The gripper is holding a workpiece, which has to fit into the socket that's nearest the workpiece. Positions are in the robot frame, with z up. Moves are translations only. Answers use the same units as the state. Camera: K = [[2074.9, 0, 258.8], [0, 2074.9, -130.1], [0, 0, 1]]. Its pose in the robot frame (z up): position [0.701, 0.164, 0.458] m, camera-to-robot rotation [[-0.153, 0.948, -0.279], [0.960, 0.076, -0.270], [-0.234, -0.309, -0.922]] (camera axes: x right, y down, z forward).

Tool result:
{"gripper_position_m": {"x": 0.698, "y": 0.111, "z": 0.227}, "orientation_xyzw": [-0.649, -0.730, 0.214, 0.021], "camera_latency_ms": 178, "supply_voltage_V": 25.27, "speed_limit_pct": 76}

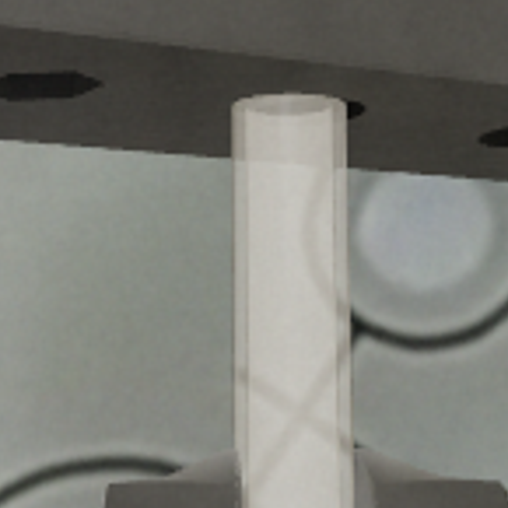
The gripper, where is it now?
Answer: {"x": 0.698, "y": 0.111, "z": 0.227}
